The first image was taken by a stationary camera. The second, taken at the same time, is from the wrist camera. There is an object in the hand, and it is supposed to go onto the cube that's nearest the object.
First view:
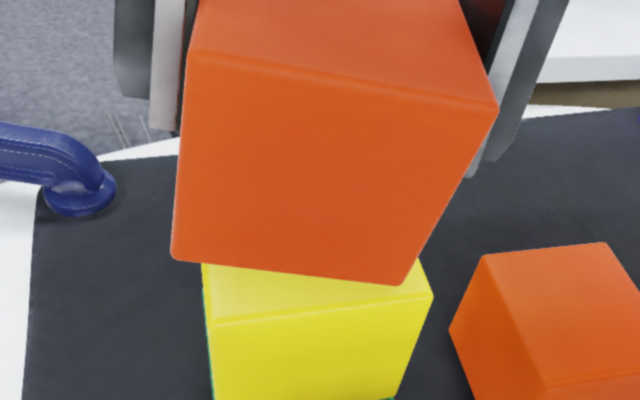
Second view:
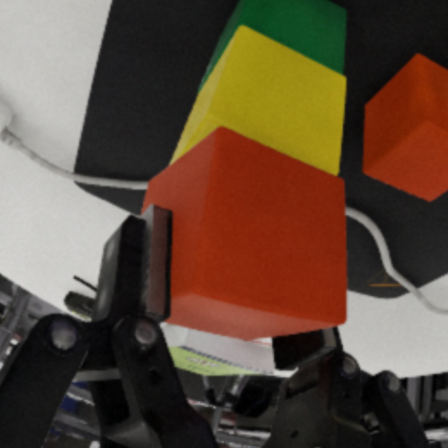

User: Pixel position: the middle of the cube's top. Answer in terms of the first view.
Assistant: (304, 223)
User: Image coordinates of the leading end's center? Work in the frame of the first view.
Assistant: (290, 192)
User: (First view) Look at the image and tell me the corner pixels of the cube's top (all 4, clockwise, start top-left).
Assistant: (191, 161), (375, 146), (437, 296), (207, 328)
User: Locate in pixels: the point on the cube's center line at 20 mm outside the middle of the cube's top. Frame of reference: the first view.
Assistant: (310, 161)
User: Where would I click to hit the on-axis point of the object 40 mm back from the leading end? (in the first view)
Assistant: (331, 48)
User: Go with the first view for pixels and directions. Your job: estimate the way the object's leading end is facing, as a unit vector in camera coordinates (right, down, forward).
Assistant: [-0.23, 0.68, 0.70]
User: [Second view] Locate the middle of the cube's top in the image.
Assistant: (244, 181)
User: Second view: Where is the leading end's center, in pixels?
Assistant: (242, 181)
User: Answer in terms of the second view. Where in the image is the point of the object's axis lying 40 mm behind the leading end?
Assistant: (229, 292)
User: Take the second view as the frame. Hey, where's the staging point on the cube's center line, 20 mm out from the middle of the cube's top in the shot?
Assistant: (231, 228)
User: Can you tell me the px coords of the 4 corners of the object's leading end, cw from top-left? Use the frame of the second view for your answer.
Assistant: (147, 179), (220, 121), (346, 177), (258, 221)
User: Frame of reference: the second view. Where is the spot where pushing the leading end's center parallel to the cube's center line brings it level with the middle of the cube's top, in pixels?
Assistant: (245, 170)
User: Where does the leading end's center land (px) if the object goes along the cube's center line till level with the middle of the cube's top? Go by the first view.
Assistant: (289, 205)
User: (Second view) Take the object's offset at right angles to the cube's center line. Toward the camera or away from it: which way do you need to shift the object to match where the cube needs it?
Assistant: Away
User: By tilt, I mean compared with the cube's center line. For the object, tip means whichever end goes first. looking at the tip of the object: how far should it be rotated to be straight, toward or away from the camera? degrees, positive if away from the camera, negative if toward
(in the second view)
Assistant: +4°
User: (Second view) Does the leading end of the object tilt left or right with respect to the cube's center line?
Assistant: left
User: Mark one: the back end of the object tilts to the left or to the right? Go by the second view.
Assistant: right
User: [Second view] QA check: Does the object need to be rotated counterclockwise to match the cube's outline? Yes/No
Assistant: Yes
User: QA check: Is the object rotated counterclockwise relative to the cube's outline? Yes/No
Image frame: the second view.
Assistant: No
